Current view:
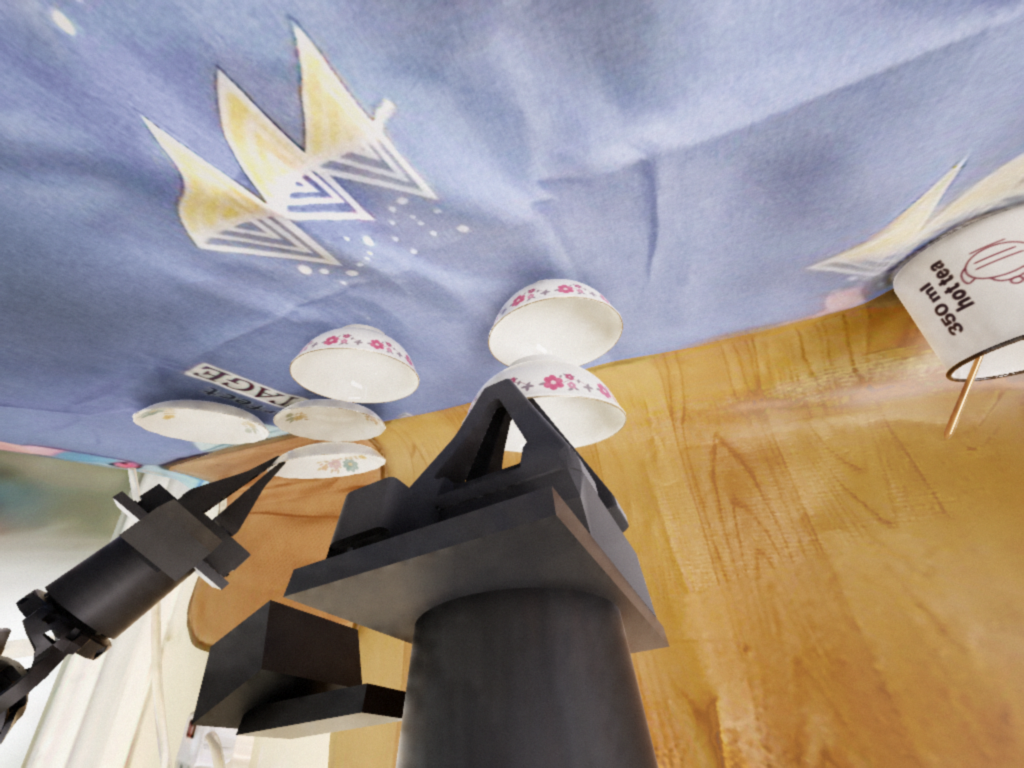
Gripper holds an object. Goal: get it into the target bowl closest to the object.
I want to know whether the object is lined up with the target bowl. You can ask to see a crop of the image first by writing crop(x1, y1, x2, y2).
crop(370, 220, 690, 540)
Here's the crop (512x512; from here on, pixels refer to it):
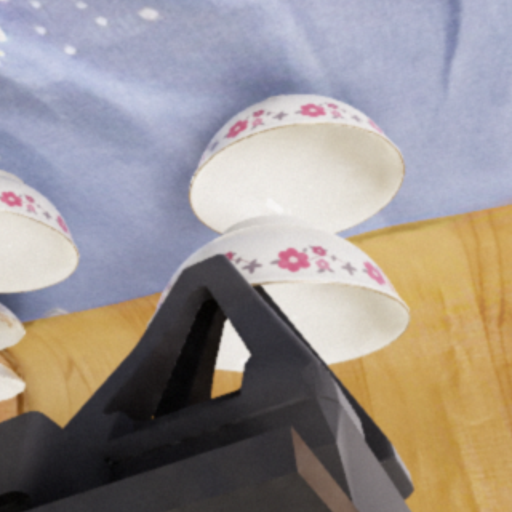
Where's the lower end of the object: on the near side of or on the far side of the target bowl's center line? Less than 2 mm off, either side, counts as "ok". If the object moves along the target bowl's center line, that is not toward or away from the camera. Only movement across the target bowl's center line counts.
Near side
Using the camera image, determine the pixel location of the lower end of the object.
(269, 240)
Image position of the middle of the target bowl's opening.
(295, 192)
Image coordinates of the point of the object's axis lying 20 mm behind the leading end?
(273, 288)
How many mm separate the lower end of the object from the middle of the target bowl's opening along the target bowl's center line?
30.1 mm
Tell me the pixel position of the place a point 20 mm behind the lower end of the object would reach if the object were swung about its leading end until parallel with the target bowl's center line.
(275, 289)
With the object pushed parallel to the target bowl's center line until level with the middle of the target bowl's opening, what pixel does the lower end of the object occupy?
(261, 175)
